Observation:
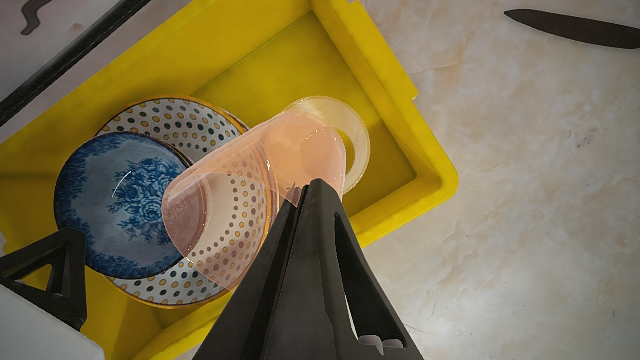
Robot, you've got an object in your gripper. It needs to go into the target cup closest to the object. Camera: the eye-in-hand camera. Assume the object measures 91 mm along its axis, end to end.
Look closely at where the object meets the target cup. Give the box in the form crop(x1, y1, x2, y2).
crop(140, 0, 460, 320)
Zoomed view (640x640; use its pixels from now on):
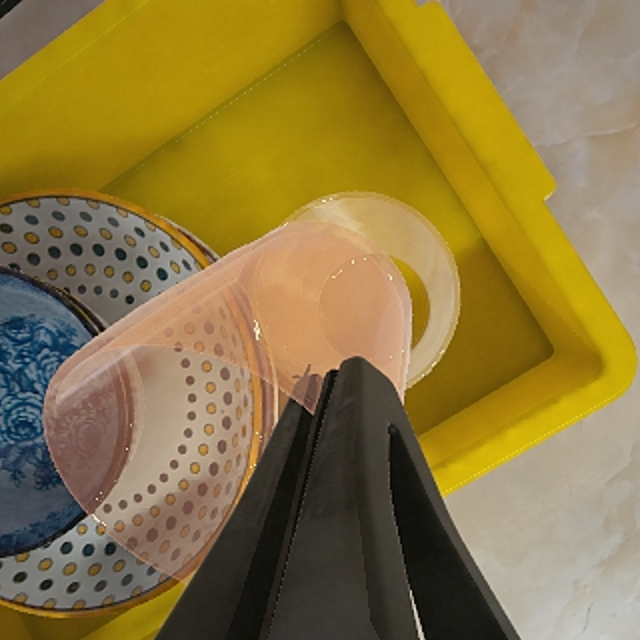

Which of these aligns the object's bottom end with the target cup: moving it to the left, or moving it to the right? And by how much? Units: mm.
Right, 6 mm

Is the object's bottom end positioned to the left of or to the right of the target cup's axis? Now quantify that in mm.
Left, 6 mm

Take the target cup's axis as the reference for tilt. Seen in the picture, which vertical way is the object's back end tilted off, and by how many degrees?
Down, 32°

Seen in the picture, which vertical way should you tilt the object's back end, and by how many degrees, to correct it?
Up, 32°

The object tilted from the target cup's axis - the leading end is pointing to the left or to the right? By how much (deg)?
Right, 9°

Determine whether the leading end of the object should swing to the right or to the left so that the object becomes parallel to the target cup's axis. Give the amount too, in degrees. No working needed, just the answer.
Left, 9°

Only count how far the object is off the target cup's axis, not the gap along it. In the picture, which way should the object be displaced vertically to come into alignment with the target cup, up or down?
Up

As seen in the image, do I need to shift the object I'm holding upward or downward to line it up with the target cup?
upward
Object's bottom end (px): (325, 304)
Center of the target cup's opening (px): (353, 297)
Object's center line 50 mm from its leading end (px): (271, 388)
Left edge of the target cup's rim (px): (255, 298)
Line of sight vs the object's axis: 35°
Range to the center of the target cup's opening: 24.2 cm

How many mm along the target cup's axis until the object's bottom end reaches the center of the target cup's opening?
Can't tell exactly from nearly end-on: roughly 24 to 49 mm. A look from the side would help.
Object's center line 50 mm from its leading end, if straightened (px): (292, 291)
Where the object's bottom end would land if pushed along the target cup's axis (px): (339, 309)
